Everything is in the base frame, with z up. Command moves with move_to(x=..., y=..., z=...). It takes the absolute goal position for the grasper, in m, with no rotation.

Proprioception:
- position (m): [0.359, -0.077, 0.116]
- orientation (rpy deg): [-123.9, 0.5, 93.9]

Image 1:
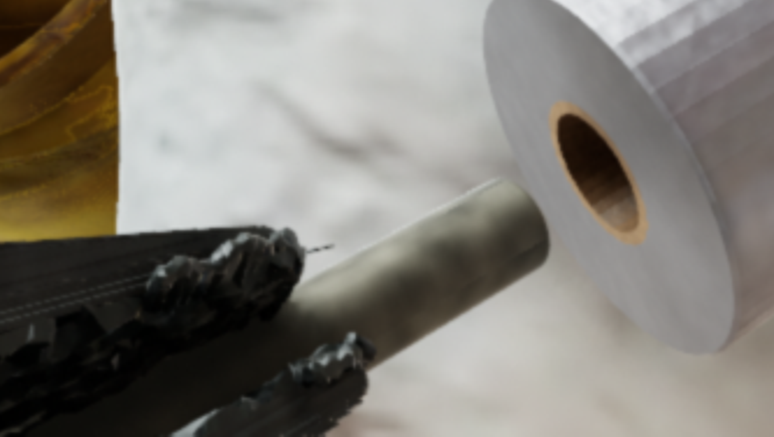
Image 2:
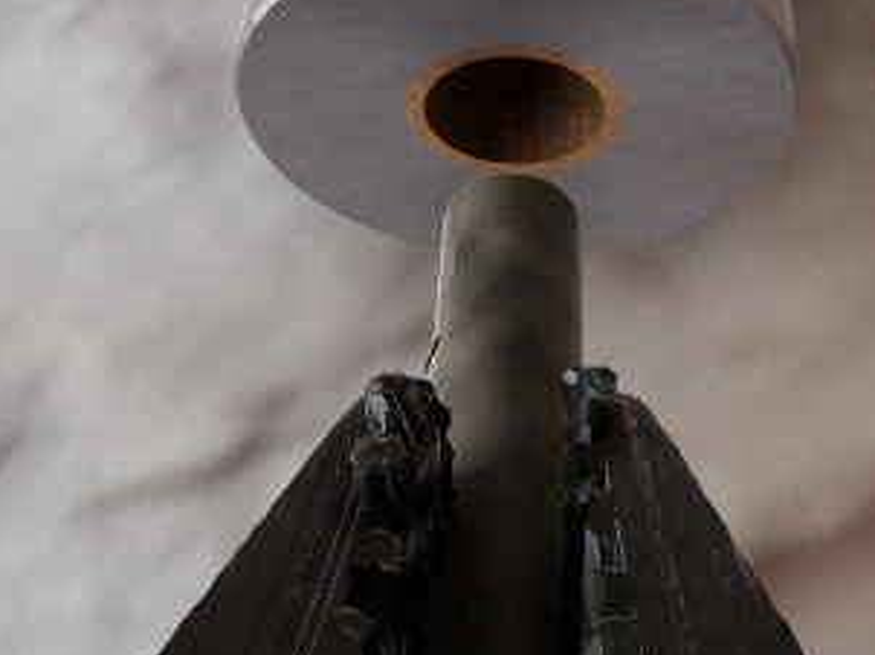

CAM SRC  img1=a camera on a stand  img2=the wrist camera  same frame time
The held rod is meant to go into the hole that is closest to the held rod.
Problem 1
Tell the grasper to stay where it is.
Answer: move_to(x=0.359, y=-0.077, z=0.116)
